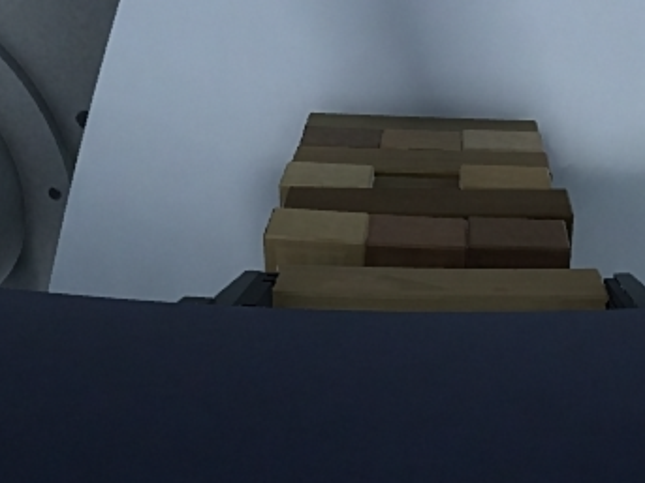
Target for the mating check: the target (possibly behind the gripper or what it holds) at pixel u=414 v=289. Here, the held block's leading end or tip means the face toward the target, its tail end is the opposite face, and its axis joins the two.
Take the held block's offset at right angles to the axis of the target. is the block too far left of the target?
no

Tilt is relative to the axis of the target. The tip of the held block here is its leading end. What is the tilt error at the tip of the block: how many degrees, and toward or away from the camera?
7° away from the camera

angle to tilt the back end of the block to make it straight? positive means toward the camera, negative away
-7°

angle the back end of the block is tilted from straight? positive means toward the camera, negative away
+7°
